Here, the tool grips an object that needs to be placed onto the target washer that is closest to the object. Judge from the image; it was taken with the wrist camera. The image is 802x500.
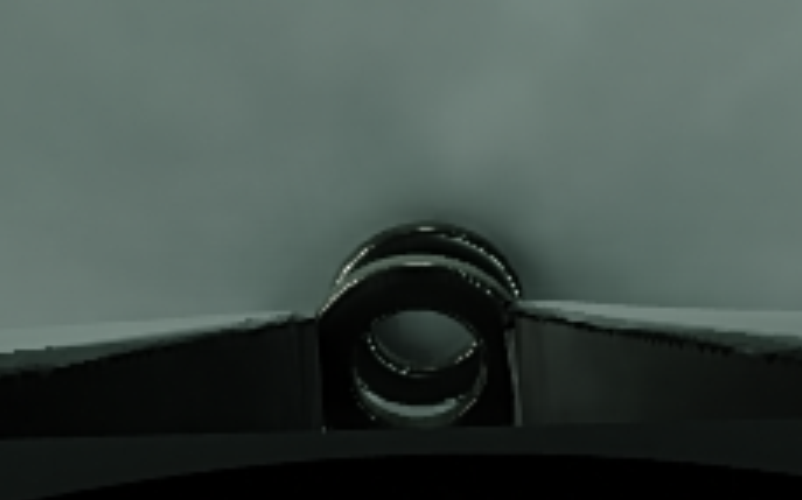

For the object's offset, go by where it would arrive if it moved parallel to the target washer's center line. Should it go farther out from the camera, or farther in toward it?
Farther out from the camera, 4 mm.

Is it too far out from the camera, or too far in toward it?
Too far in toward the camera, 4 mm.

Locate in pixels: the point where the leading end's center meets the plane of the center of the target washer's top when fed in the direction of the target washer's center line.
[408, 289]

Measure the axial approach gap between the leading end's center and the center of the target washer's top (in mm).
14

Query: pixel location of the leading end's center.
[418, 360]

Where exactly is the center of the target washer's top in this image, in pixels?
[426, 322]

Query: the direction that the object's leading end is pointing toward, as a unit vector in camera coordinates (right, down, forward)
[-0.04, -0.38, 0.92]

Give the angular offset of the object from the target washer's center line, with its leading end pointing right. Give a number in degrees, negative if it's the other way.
3

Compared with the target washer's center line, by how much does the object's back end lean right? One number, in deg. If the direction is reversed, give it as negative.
-3

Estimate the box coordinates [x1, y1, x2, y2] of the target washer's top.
[325, 229, 526, 409]
